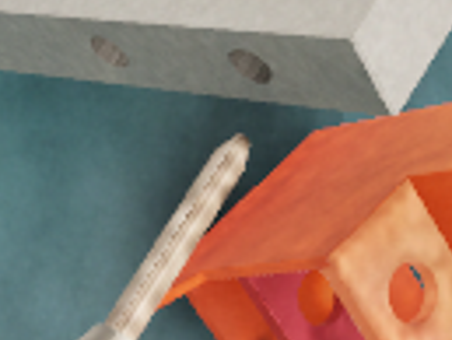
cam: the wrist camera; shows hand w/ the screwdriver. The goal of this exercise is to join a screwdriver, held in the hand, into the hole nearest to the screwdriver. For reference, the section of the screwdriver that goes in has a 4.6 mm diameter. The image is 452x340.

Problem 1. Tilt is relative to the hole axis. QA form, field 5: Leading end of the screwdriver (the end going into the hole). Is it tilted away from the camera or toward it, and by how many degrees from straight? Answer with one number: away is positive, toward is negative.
6.8°
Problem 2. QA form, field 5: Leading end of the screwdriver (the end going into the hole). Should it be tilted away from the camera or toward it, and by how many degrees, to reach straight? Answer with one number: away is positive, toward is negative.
-6.8°
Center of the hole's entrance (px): (250, 66)
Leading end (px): (242, 139)
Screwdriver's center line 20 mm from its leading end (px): (169, 254)
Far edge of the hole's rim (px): (244, 76)
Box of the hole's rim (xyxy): [229, 48, 272, 83]
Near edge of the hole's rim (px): (257, 55)
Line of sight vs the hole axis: 62.0 degrees
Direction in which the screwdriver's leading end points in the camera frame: [0.51, -0.81, 0.30]
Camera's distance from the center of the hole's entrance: 20.7 cm
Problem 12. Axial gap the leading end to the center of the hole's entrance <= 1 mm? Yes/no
No
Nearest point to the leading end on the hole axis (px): (214, 121)
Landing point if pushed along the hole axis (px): (278, 84)
